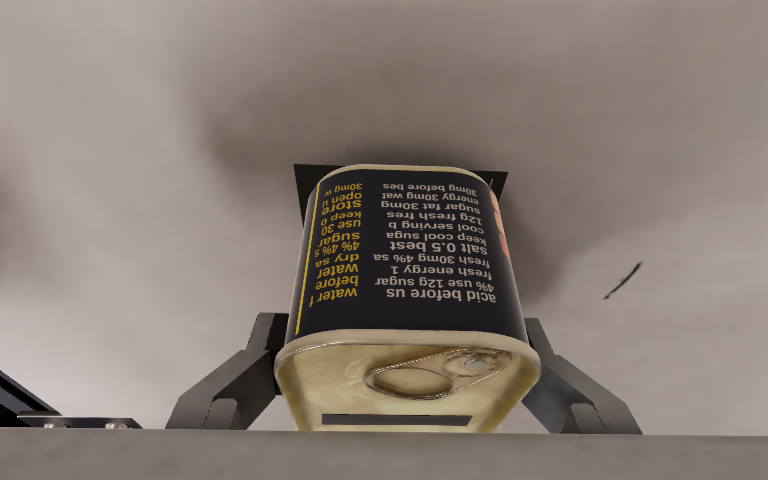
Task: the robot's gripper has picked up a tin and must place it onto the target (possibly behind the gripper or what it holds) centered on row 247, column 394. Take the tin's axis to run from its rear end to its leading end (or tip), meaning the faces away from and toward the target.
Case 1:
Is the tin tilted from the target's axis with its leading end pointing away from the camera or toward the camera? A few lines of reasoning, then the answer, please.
If it were straight, the tin would be seen about 52° from end-on
It's seen about 56° from end-on
Its rear end leans 56 - 52 = 4° away from the camera, so its leading end points toward the camera
Answer: toward

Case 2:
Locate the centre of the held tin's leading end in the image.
[395, 265]

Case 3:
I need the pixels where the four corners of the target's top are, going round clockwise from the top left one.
[292, 162], [509, 170], [465, 306], [311, 302]

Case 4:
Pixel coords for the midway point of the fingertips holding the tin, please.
[397, 328]

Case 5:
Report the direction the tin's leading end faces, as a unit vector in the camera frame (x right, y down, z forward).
[0.00, -0.80, 0.60]

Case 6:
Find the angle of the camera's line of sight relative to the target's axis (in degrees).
50

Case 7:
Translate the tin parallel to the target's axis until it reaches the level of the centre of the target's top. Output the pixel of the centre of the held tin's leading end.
[395, 249]
